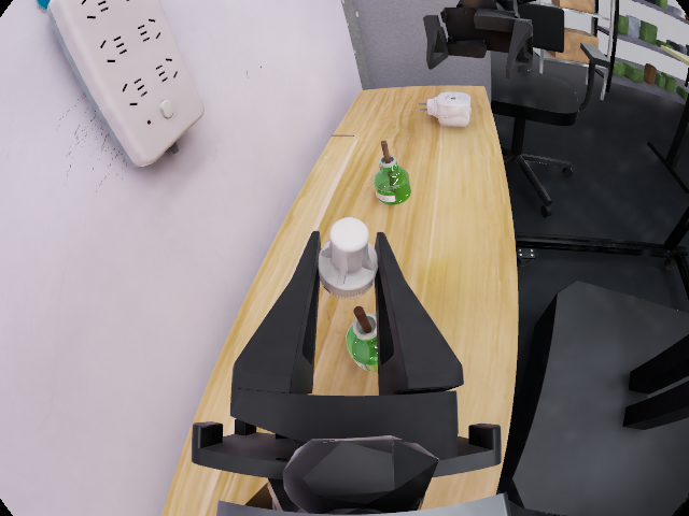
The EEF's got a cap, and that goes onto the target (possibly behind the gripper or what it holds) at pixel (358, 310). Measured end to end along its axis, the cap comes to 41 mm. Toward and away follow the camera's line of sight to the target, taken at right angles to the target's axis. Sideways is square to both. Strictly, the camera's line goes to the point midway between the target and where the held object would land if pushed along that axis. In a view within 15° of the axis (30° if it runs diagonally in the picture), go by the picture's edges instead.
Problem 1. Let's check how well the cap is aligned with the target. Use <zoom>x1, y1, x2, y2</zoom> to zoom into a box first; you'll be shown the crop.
<zoom>310, 230, 460, 380</zoom>
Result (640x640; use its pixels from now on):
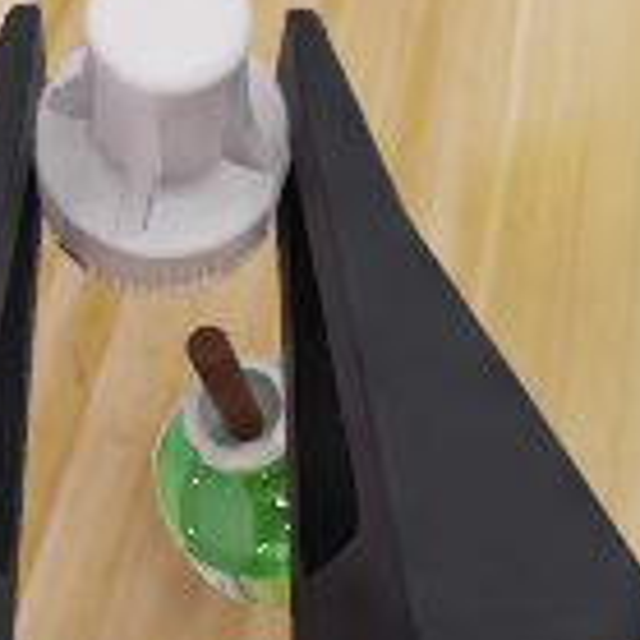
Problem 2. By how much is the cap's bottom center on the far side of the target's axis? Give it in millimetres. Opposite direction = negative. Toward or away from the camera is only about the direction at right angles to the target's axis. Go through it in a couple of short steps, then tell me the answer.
Bottom at (159, 176), target at (207, 344)
Gap along the axis ≈ 54.5 mm
Pushed straight on, it lands at (245, 368)
Its miss has a component of 38.0 px closer to the camera
Scale that way ≈ 5.57 px/mm
Offset = 38.0 / 5.57 = 6.8 mm
Answer: -6.8
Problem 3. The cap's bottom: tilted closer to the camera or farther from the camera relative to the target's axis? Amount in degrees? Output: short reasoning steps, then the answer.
Bottom at (159, 176)
30 mm back along its center line: (166, 65)
If it were straight, that would be at (86, 12)
The difference has a component of 68.5 px closer to the camera
At about 7.32 px/mm, that's 68.5 / 7.32 = 9.4 mm
Its back end leans asin(9.4 / 30) = 18° that way, so its bottom points farther from the camera
Answer: 18 degrees farther
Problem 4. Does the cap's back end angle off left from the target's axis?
No
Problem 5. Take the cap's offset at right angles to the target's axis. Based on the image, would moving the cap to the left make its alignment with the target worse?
No
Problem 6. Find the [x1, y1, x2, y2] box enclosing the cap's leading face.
[36, 65, 282, 295]
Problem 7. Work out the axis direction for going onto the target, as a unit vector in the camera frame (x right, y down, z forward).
[0.25, 0.59, 0.77]
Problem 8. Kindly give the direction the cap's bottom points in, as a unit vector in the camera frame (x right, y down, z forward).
[-0.01, 0.40, 0.92]
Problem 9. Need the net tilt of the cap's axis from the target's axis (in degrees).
20
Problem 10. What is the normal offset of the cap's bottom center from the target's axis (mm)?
7.9
